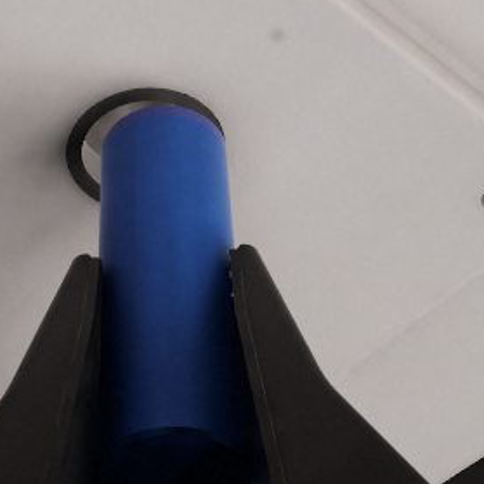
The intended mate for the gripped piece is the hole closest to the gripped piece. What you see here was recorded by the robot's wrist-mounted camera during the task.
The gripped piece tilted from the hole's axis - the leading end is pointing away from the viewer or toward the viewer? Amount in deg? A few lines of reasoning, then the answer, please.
If it were straight, the gripped piece would be seen about 40° from end-on
It's seen about 41° from end-on
Its back end leans 41 - 40 = 1° away from the viewer, so its leading end points toward the viewer
Answer: 1 degree toward

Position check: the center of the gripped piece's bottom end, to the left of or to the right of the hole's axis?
right

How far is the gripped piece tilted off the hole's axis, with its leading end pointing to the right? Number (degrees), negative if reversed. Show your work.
Leading end at [163, 151]
30 mm back along its center line: [169, 331]
If it were straight, that would be at [188, 327]
The difference has a component of 20.1 px to the left
At about 9.17 px/mm, that's 20.1 / 9.17 = 2.2 mm
Its back end leans asin(2.2 / 30) = 4° that way, so its leading end points to the right
Answer: 4

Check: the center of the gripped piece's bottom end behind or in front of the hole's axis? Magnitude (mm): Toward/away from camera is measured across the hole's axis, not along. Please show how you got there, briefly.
Leading end at [163, 151], hole at [146, 152]
Gap along the axis ≈ 6.2 mm
Pushed straight in, it lands at [159, 121]
Its miss has a component of 28.7 px toward the viewer
Scale that way ≈ 5.89 px/mm
Offset = 28.7 / 5.89 = 4.9 mm
Answer: 4.9 mm in front
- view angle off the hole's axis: 40 degrees
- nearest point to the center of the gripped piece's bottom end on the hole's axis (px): [149, 183]
